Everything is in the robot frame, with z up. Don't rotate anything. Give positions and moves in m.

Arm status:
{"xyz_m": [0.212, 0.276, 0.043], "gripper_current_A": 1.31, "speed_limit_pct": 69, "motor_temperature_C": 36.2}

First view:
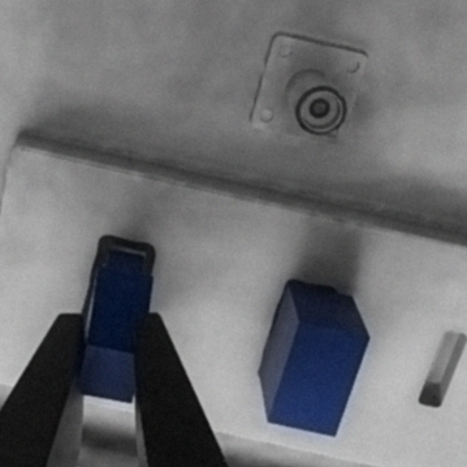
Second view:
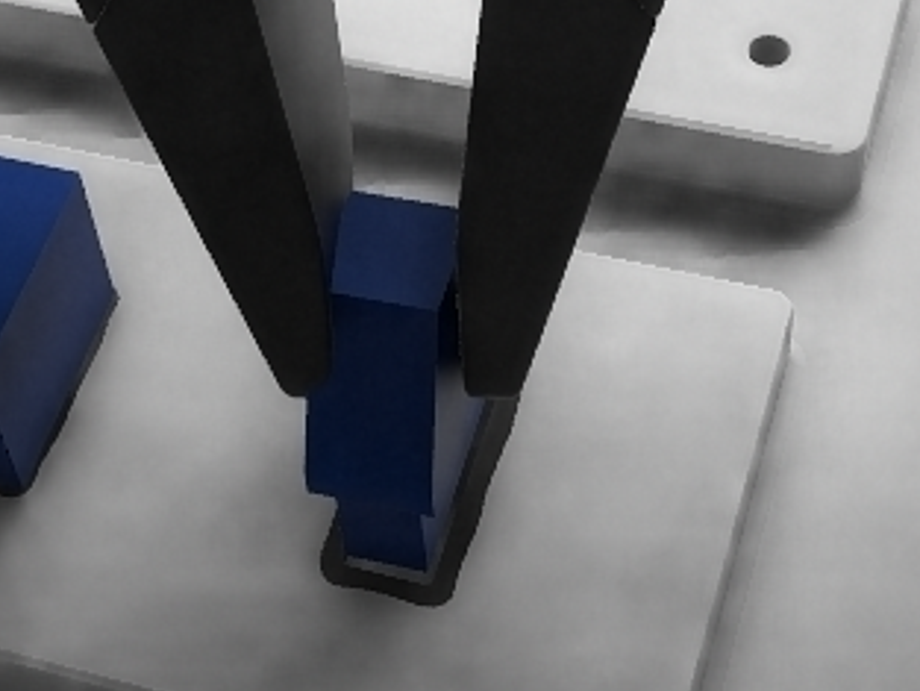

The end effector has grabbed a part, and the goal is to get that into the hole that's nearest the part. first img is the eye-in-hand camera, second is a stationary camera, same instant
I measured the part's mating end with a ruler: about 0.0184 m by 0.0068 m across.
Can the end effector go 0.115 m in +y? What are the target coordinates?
[0.212, 0.391, 0.043]
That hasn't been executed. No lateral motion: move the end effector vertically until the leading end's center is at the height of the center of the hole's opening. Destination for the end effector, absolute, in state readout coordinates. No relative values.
[0.212, 0.276, 0.042]
